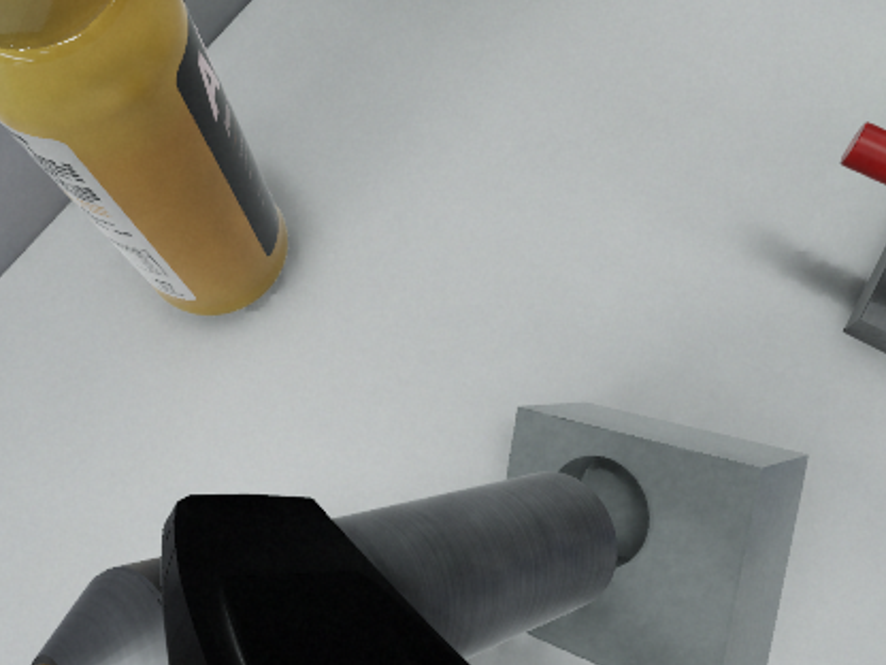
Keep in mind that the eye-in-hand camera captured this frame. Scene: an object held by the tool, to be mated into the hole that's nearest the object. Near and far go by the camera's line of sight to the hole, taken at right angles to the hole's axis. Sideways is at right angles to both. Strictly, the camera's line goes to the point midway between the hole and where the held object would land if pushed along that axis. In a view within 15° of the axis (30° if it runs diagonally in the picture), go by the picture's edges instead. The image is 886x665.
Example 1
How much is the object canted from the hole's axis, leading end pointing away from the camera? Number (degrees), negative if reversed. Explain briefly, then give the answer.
If it were straight, the object would be seen about 31° from end-on
It's seen about 34° from end-on
Its tail end leans 34 - 31 = 3° further from the camera, so its leading end points nearer to the camera
So: -3
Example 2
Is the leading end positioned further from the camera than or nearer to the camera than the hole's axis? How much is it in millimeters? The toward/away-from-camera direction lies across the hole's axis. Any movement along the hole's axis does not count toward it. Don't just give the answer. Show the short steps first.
Leading end at [559, 538], hole at [595, 512]
Gap along the axis ≈ 43.4 mm
Pushed straight in, it lands at [647, 511]
Its miss has a component of 49.5 px nearer to the camera
Scale that way ≈ 3.64 px/mm
Offset = 49.5 / 3.64 = 13.6 mm
So: 13.6 mm nearer
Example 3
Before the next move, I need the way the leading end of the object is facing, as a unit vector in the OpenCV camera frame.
[0.68, -0.03, 0.74]
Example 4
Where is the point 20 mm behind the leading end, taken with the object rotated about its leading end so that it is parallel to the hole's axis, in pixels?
[506, 554]
